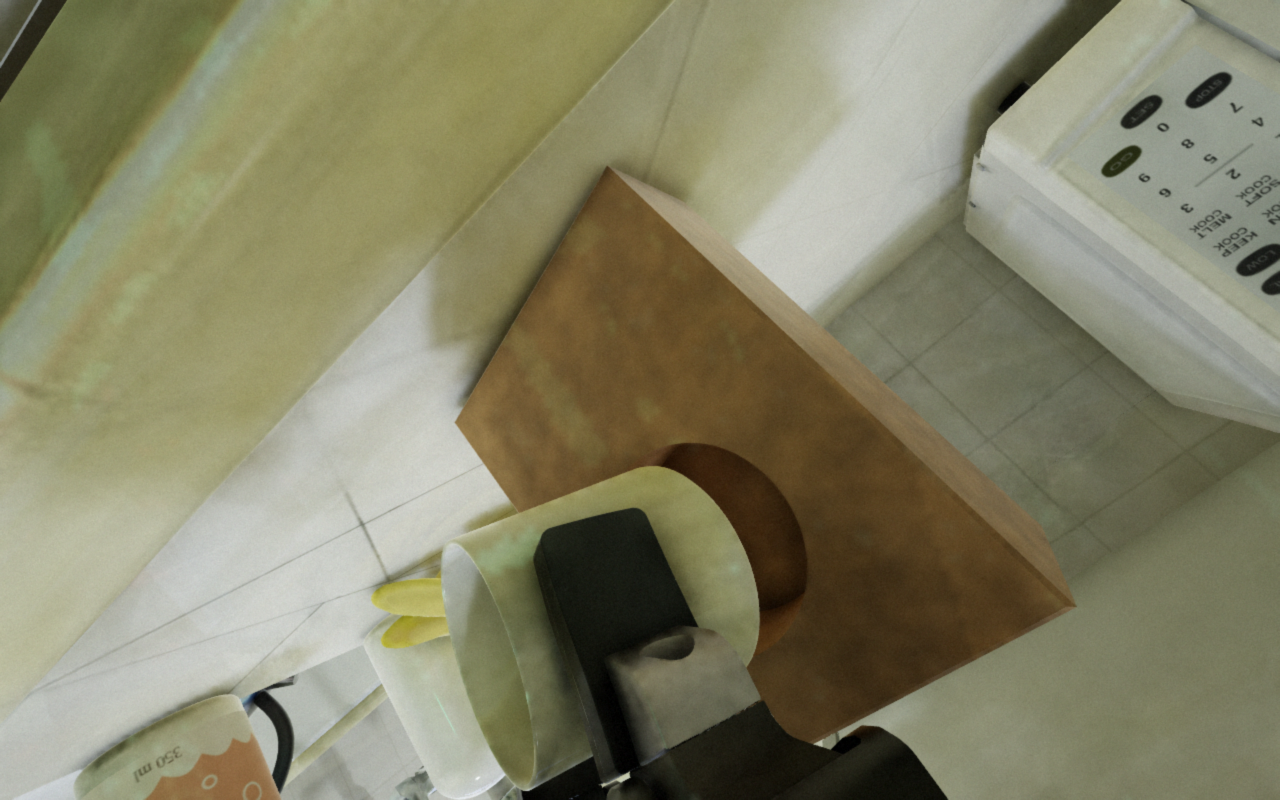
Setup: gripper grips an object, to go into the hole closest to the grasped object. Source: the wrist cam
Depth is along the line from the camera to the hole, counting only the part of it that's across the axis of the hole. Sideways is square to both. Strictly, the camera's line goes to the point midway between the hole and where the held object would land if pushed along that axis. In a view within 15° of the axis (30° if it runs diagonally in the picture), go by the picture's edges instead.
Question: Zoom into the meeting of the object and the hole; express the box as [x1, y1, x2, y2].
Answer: [390, 230, 910, 750]
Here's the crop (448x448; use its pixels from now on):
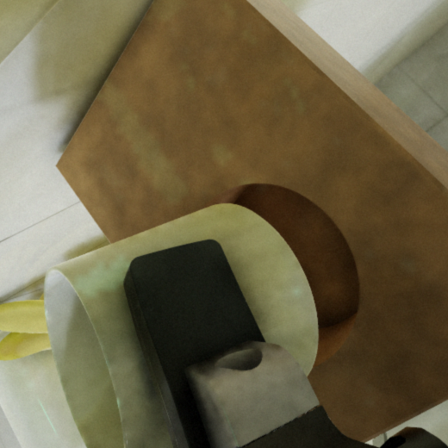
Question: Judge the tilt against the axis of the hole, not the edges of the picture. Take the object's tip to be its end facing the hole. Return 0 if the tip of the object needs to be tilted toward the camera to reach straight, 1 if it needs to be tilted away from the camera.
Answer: 1
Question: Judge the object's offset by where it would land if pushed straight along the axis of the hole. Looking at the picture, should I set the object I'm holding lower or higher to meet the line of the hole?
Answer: higher
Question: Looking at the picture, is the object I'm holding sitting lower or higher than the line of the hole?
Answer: lower
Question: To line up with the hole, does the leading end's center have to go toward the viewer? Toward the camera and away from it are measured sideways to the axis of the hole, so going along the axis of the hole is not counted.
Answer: No
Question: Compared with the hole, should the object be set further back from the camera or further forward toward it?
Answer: Further back
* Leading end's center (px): (245, 293)
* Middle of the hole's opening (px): (258, 279)
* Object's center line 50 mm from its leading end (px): (87, 375)
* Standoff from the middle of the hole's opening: 11.0 mm
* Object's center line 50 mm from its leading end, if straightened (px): (130, 389)
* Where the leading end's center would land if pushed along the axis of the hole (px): (261, 279)
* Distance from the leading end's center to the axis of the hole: 1.0 mm
